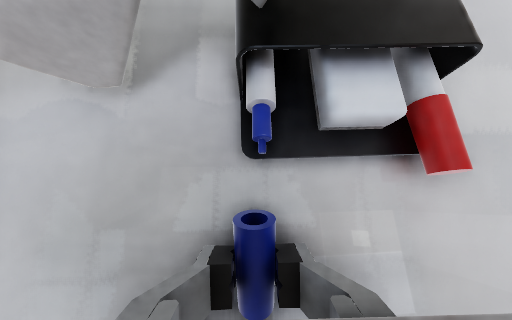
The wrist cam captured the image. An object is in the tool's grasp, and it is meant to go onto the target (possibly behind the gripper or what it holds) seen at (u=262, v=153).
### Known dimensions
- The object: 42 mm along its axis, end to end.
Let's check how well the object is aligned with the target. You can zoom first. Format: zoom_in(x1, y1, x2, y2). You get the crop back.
zoom_in(100, 80, 340, 320)
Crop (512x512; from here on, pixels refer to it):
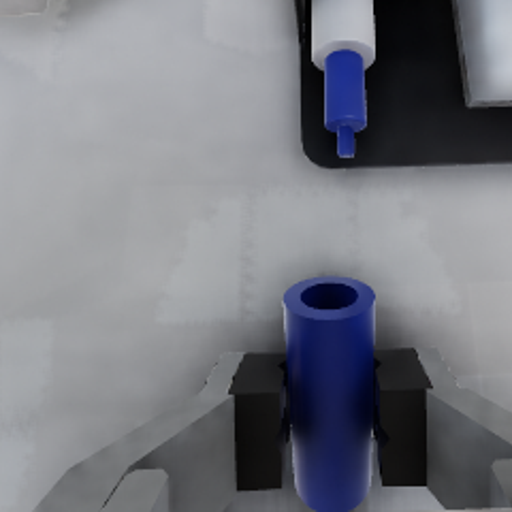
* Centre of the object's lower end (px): [329, 295]
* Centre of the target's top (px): [346, 156]
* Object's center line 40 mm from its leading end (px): [332, 466]
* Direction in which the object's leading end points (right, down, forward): [-0.02, -0.99, -0.13]
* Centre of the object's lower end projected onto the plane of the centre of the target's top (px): [325, 144]

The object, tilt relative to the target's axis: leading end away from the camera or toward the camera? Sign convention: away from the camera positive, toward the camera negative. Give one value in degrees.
-22

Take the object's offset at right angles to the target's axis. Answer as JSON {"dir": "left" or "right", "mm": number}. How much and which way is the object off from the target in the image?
{"dir": "left", "mm": 5.0}

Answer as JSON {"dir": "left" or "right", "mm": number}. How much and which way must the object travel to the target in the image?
{"dir": "right", "mm": 5.0}

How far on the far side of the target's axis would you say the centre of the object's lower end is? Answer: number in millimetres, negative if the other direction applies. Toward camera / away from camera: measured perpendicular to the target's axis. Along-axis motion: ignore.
-9.6
